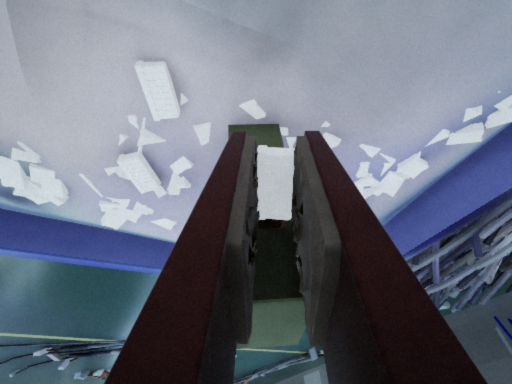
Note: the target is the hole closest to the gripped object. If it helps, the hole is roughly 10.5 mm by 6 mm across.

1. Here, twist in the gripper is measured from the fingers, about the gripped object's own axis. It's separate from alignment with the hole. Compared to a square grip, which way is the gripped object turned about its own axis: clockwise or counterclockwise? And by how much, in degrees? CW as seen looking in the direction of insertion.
7 deg clockwise
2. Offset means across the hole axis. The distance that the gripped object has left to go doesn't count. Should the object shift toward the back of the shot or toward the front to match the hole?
Toward the front
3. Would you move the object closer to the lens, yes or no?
Yes
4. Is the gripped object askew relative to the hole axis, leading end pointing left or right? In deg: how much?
4 deg right
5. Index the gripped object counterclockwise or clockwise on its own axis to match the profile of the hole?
counterclockwise
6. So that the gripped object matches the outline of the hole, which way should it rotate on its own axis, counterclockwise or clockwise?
counterclockwise
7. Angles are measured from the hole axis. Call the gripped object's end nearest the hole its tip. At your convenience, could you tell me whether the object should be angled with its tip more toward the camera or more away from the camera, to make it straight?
Away
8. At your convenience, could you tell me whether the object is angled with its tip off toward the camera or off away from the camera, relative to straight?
Toward
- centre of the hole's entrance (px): (266, 220)
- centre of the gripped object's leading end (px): (274, 216)
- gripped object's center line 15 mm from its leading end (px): (275, 168)
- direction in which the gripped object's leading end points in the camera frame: [0.02, 0.85, 0.52]
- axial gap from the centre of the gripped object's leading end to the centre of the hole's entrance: 1 mm
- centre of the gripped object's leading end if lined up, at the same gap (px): (266, 217)
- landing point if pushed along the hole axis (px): (274, 218)
